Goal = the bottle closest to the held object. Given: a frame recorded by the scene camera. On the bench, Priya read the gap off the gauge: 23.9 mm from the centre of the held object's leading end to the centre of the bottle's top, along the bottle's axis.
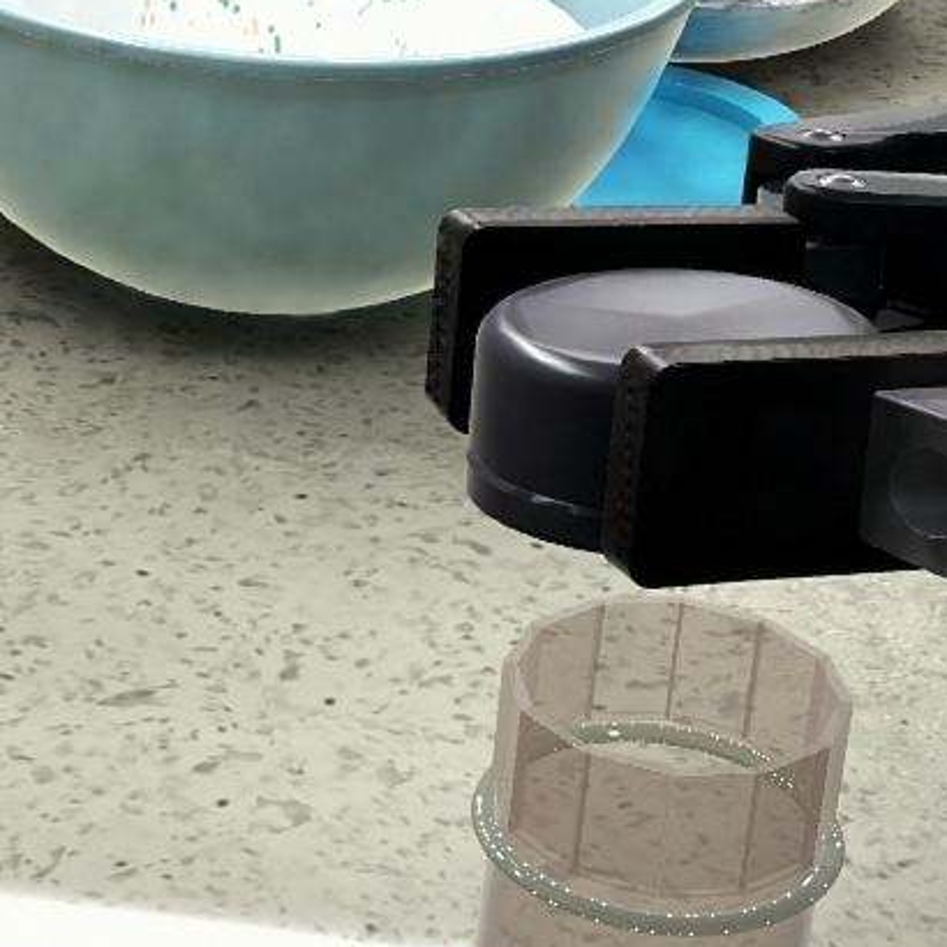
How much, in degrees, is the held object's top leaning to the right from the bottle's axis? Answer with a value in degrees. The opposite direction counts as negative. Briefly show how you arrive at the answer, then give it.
Leading end at (674, 490)
10 mm back along its center line: (677, 394)
If it were straight, that would be at (685, 400)
The difference has a component of 8.8 px to the left
At about 10.33 px/mm, that's 8.8 / 10.33 = 0.9 mm
Its top leans asin(0.9 / 10) = 5° that way, so its leading end points to the right
So: -5

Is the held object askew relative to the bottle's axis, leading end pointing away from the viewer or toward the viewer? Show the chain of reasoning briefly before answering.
If it were straight, the held object would be seen about 62° from end-on
It's seen about 70° from end-on
Its top leans 70 - 62 = 8° away from the viewer, so its leading end points toward the viewer
So: Toward

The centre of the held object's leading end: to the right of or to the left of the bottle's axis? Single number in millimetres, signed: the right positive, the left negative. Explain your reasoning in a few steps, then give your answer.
Leading end at (674, 490), bottle at (677, 682)
Gap along the axis ≈ 23.9 mm
Pushed straight on, it lands at (647, 699)
Its miss has a component of 27.6 px to the left
Scale that way ≈ 9.91 px/mm
Offset = 27.6 / 9.91 = 2.8 mm
So: -2.8

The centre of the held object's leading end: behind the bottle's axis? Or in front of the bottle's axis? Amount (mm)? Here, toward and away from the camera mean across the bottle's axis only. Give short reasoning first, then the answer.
Leading end at (674, 490), bottle at (677, 682)
Gap along the axis ≈ 23.9 mm
Pushed straight on, it lands at (647, 699)
Its miss has a component of 20.8 px toward the viewer
Scale that way ≈ 5.05 px/mm
Offset = 20.8 / 5.05 = 4.1 mm
So: In front, 4.1 mm

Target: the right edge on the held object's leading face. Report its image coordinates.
(886, 501)

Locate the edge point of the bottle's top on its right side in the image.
(852, 705)

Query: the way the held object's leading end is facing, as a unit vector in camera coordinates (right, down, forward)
[-0.02, 0.95, 0.31]
